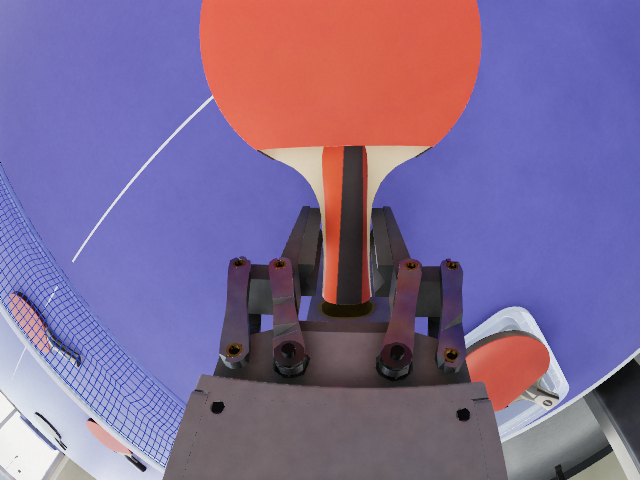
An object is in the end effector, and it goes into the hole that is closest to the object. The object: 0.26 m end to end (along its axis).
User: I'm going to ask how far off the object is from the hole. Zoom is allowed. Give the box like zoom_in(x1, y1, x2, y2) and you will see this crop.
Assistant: zoom_in(180, 140, 420, 380)
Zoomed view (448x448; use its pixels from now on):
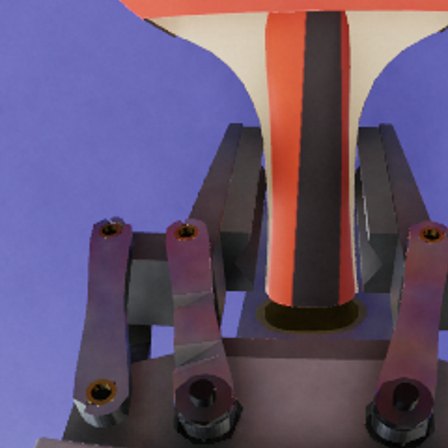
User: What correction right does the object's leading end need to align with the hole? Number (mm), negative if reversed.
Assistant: -0.3
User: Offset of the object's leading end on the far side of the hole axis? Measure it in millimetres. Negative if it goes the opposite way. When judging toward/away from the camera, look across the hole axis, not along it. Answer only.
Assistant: 0.1
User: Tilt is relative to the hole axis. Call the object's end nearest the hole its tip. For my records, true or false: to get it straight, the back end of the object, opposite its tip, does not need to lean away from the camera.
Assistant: False
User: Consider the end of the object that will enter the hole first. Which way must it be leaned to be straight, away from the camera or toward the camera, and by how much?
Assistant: Toward the camera, 6°
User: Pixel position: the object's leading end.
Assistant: (311, 288)
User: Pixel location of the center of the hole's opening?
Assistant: (311, 311)
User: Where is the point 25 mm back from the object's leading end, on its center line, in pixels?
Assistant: (311, 232)
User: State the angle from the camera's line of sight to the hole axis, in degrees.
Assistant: 56
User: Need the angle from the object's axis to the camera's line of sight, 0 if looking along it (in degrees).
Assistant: 52
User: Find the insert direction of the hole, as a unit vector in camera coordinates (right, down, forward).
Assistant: [0.06, 0.93, 0.37]
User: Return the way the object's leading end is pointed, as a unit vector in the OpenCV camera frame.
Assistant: [0.05, 0.89, 0.46]
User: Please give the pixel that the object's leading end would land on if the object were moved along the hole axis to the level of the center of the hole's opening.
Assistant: (312, 311)
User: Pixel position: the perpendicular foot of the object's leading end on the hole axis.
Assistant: (310, 289)
